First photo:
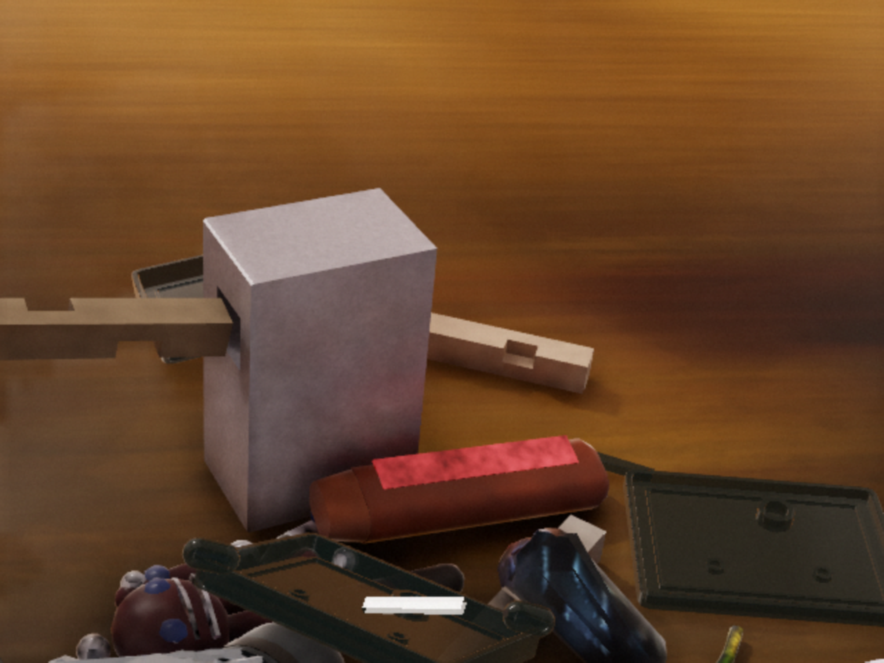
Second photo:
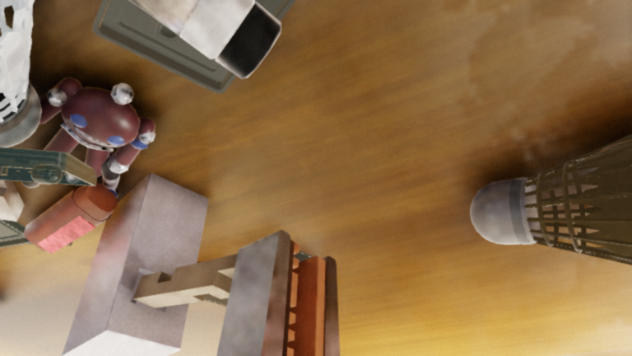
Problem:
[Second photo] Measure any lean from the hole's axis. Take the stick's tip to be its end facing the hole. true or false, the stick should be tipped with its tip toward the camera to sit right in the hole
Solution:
true

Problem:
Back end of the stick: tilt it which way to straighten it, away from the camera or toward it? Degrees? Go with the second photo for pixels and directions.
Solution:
Away from the camera, 4°

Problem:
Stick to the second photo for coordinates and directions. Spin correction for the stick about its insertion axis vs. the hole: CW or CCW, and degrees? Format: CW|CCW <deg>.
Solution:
CCW 4

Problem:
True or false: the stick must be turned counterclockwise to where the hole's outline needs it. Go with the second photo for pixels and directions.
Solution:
True

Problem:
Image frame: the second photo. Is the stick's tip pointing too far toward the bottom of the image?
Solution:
No

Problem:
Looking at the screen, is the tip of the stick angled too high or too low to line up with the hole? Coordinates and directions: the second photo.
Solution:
Too high

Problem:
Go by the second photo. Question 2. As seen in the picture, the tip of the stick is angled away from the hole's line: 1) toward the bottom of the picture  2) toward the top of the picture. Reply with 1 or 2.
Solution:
2

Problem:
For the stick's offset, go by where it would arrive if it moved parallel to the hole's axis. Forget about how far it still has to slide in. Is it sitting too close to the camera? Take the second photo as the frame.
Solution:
Yes

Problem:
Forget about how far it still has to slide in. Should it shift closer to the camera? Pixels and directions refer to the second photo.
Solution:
No

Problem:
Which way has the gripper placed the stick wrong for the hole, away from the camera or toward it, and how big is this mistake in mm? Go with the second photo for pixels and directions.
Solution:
Toward the camera, 3.0 mm.
